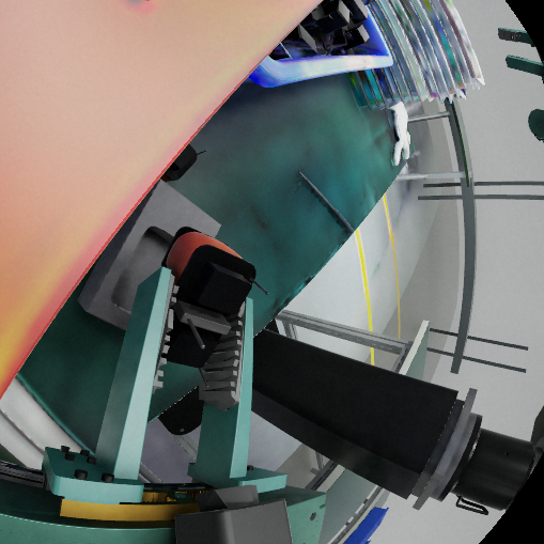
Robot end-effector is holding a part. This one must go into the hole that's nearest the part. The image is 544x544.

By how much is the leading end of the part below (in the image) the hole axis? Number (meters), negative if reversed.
-0.0001
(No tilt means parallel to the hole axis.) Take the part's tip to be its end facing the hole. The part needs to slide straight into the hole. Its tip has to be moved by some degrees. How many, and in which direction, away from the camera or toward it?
9 degrees, toward the camera.
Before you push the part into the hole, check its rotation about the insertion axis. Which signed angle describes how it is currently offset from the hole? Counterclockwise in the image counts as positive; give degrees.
+10°
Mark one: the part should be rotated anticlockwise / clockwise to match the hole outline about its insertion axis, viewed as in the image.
clockwise
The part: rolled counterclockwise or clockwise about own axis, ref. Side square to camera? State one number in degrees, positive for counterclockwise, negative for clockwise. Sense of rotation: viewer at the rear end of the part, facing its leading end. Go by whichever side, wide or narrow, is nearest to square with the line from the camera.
+35
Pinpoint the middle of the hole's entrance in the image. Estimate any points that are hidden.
(149, 273)
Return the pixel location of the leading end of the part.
(182, 282)
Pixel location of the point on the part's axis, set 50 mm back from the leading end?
(219, 342)
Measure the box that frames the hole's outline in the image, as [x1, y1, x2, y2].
[111, 226, 184, 319]
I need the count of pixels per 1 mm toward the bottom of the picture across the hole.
1.6
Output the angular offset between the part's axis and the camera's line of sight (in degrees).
29°
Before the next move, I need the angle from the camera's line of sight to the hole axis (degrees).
24°
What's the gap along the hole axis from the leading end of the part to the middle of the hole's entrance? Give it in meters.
0.0412 m
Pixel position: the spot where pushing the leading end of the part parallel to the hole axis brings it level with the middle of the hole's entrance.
(149, 273)
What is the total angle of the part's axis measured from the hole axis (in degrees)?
21°
